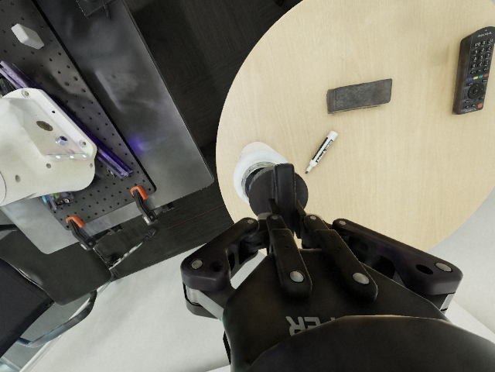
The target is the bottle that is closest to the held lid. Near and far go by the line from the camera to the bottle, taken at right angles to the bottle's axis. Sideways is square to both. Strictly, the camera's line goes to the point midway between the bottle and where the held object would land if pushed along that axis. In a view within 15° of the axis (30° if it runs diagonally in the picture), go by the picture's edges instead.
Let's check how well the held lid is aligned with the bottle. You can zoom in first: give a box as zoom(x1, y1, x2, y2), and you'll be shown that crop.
zoom(230, 150, 330, 250)
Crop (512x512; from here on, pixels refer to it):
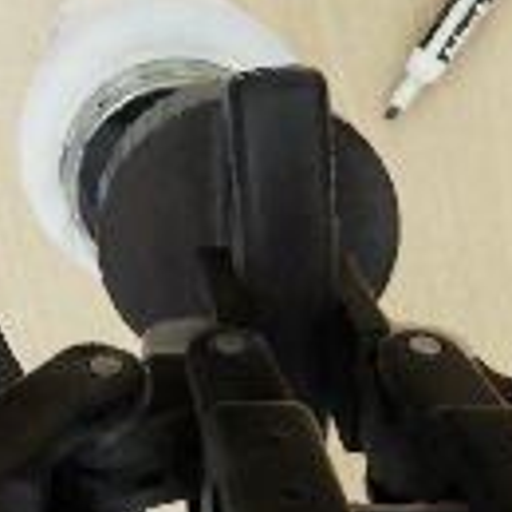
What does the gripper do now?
Shift the held lid 11.0 mm left and 5.1 mm to the near side. Then push it straight on.
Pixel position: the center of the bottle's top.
(179, 190)
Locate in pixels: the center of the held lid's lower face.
(233, 209)
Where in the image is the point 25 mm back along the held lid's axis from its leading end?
(250, 250)
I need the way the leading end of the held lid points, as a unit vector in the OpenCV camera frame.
[0.01, -0.32, 0.95]
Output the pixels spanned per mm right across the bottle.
3.9
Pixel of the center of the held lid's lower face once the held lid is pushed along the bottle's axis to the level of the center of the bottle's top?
(226, 193)
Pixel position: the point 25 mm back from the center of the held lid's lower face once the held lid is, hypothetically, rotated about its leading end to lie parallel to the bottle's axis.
(251, 249)
